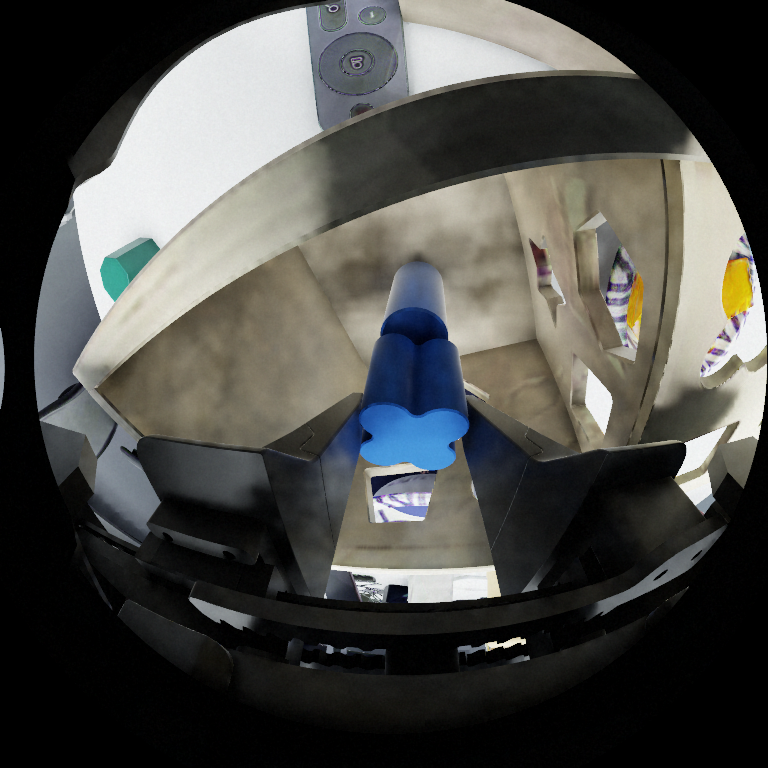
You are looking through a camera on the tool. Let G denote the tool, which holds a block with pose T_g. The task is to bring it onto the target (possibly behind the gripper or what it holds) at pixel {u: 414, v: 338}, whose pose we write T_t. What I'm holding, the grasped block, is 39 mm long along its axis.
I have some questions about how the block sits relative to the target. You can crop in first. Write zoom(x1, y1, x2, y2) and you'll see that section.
zoom(340, 270, 570, 500)
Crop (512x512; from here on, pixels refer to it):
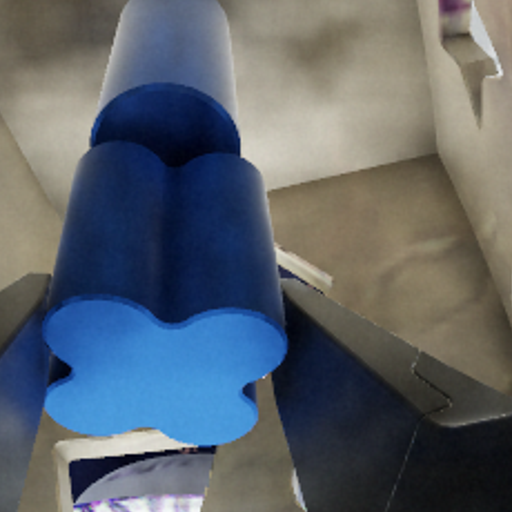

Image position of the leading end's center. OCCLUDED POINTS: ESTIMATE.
[164, 221]

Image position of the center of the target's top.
[164, 152]

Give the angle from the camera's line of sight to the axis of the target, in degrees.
34°

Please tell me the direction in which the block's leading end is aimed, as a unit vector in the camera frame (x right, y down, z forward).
[0.10, -0.68, 0.73]

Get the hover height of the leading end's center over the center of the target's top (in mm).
3 mm

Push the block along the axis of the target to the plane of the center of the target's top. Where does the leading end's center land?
[164, 210]

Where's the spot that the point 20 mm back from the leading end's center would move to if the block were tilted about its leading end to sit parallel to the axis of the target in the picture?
[158, 294]

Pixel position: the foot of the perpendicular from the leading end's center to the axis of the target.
[164, 163]

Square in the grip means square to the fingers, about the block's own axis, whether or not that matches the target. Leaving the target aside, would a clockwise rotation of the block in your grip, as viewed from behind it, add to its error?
Yes

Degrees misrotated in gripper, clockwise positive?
+3°

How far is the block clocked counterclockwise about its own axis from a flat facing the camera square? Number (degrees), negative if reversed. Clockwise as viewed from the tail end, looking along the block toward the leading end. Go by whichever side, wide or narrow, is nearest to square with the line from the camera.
-6

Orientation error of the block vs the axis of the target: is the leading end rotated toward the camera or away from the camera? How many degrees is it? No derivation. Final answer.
0°

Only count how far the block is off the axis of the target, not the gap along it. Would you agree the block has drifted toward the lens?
No

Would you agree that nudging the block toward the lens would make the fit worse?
No

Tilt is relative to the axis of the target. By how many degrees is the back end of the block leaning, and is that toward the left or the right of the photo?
2°, toward the right.

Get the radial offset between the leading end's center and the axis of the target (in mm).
14 mm
